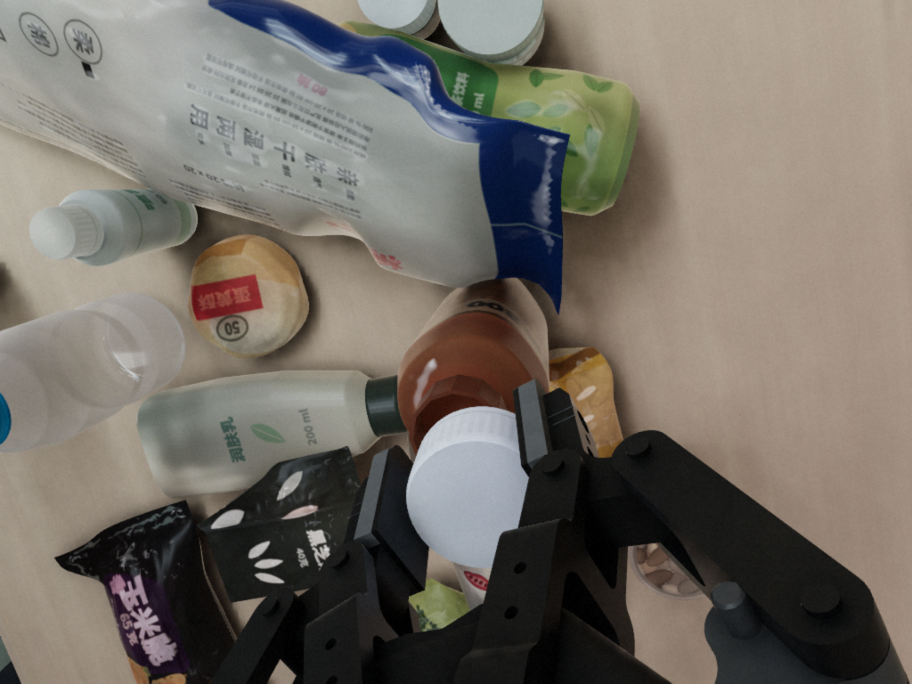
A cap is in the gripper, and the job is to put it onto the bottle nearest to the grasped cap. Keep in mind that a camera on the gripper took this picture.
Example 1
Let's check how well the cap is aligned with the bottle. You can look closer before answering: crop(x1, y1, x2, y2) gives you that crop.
crop(380, 270, 700, 590)
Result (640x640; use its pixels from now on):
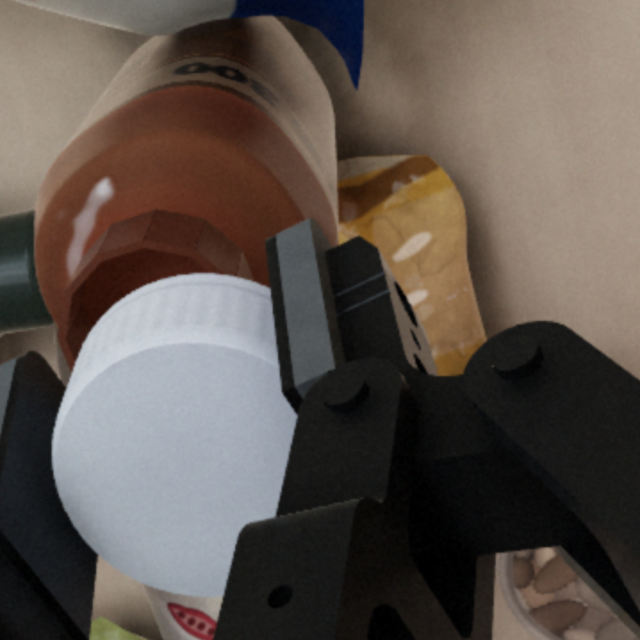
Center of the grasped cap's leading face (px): (209, 395)
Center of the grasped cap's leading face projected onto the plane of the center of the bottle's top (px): (228, 303)
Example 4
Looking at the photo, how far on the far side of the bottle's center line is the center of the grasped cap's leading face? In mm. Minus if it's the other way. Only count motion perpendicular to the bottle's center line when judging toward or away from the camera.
-8.7
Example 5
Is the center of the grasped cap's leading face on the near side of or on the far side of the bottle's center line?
Near side
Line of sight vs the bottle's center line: 23.5 degrees
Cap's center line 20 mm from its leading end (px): (198, 470)
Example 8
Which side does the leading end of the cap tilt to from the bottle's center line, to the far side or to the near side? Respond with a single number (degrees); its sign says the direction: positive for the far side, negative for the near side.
-3.2
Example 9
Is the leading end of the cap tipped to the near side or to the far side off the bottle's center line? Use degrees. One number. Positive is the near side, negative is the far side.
3.2
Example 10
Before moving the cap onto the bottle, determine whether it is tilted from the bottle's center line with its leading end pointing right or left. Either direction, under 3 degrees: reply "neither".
neither
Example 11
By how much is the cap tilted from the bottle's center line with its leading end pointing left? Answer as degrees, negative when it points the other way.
1.5
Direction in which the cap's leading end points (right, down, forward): [0.11, -0.31, 0.94]
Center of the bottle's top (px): (153, 333)
